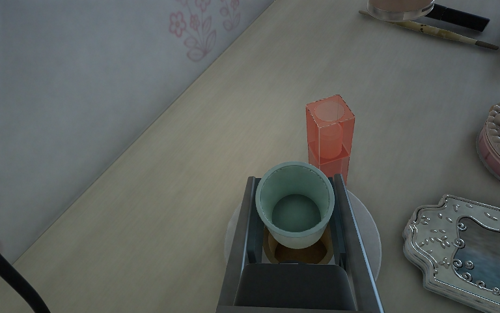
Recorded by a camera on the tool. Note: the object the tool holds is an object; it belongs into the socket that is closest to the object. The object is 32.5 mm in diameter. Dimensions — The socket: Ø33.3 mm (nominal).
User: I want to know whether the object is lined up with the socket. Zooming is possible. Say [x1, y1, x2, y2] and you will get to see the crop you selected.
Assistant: [210, 123, 400, 313]
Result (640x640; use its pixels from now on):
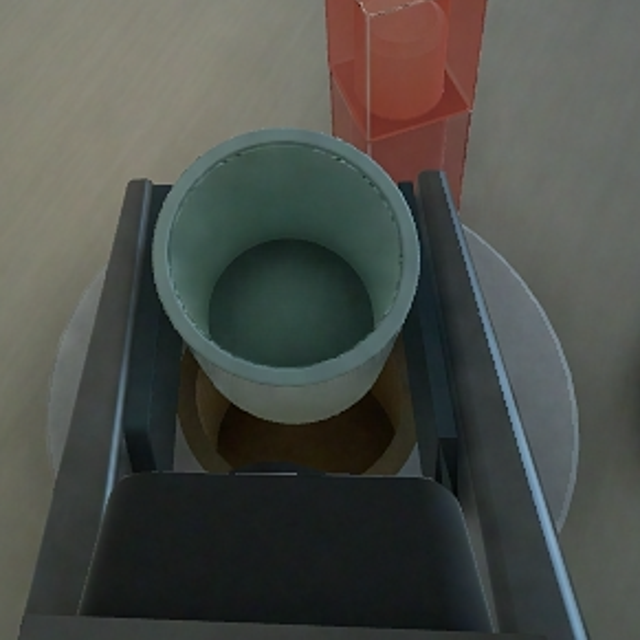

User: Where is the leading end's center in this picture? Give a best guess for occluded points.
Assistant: [290, 323]

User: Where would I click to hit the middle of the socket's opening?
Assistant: [297, 388]

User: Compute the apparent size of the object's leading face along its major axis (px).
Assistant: 201 px

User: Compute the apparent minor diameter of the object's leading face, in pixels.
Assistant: 194 px

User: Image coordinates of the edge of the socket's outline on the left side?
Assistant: [196, 398]

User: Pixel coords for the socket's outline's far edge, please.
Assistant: [284, 296]

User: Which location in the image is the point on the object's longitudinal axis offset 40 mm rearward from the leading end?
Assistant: [284, 265]

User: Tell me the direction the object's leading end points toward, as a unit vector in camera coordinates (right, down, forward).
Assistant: [0.16, 0.38, 0.91]

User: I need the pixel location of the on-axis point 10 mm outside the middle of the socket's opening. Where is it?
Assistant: [293, 362]

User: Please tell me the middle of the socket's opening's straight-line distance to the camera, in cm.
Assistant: 17.0 cm

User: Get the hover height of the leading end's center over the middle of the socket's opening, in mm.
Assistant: 4.2 mm

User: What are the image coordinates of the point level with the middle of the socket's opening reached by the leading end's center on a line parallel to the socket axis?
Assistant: [291, 334]

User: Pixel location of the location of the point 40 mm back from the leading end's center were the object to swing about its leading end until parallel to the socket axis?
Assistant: [271, 190]

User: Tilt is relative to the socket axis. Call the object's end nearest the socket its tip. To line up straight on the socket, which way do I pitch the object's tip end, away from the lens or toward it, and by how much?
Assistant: Toward the lens, 16°

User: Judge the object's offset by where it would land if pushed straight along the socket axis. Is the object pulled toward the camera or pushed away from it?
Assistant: pushed
